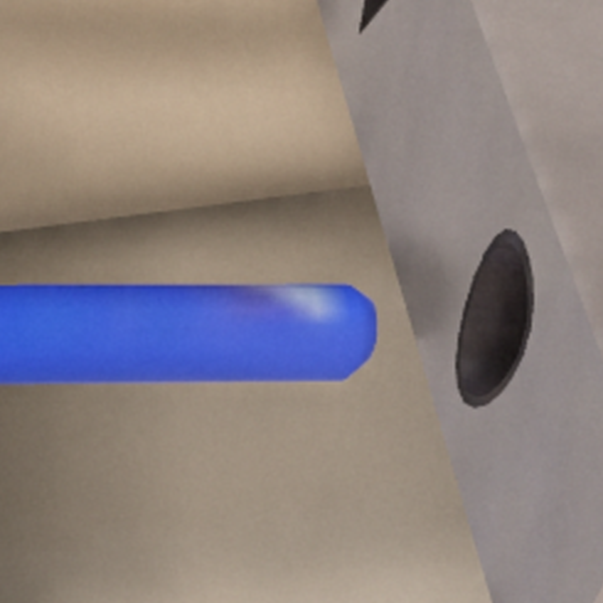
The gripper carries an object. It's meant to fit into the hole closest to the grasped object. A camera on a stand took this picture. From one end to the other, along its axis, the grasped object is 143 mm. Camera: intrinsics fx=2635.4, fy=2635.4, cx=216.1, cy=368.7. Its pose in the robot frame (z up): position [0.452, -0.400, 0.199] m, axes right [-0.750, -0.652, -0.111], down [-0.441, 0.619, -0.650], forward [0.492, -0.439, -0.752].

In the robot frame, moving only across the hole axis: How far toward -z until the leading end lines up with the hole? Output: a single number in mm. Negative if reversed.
1
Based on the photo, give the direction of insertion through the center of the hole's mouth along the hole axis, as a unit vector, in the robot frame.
[-0.63, -0.67, -0.39]
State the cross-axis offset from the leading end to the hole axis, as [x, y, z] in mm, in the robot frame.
[3.2, -2.2, -1.4]
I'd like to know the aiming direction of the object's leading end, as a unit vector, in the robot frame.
[-0.62, -0.74, -0.27]
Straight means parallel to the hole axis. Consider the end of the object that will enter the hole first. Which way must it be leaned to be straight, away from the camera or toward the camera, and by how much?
Away from the camera, 2.8°
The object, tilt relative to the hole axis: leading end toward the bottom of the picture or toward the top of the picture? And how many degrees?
7.2° up
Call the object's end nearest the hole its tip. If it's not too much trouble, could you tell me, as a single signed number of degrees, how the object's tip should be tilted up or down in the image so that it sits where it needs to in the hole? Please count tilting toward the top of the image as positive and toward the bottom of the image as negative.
-7.2°
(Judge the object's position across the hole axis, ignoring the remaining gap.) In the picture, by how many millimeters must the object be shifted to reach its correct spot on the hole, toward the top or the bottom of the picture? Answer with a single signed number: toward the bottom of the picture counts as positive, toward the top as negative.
-2 mm
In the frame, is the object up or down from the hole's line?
It's down from the line in the frame.
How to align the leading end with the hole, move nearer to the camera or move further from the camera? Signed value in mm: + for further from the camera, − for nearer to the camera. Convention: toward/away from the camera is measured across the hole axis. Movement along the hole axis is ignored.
4
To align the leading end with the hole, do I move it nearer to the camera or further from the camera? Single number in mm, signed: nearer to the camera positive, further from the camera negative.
-4
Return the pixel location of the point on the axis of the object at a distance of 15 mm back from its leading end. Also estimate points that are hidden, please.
x=161, y=335
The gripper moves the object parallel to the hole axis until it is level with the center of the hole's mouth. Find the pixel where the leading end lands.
x=510, y=351
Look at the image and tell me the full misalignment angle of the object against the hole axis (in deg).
7.8
